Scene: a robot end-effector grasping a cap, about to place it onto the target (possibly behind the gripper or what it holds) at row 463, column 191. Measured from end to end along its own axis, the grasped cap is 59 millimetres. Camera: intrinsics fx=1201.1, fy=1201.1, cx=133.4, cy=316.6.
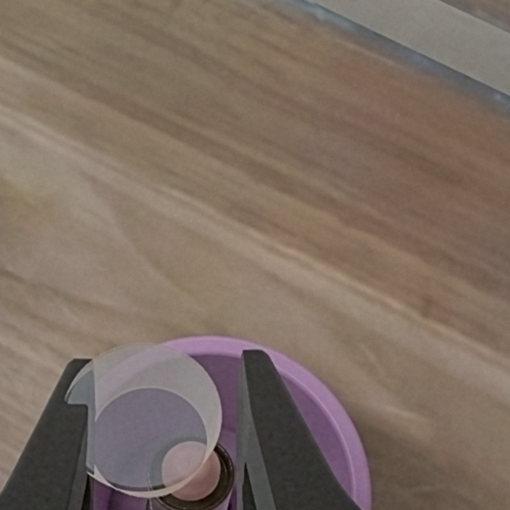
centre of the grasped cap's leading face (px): (148, 442)
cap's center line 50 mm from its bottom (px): (148, 419)
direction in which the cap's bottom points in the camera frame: [0.01, 0.16, 0.99]
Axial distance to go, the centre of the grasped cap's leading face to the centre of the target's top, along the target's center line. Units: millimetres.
Can't tell exactly when looking along the axis: about 0 to 20 mm. A side view would help.
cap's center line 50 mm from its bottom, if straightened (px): (145, 364)
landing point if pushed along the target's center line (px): (149, 448)
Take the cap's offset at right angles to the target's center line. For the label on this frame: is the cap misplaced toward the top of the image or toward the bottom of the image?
Top
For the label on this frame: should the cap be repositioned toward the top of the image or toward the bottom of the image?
Bottom
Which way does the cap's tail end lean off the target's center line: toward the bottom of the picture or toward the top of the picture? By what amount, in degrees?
down, 9 degrees
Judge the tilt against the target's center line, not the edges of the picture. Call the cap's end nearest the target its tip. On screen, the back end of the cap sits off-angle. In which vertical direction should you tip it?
Up
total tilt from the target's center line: 9 degrees
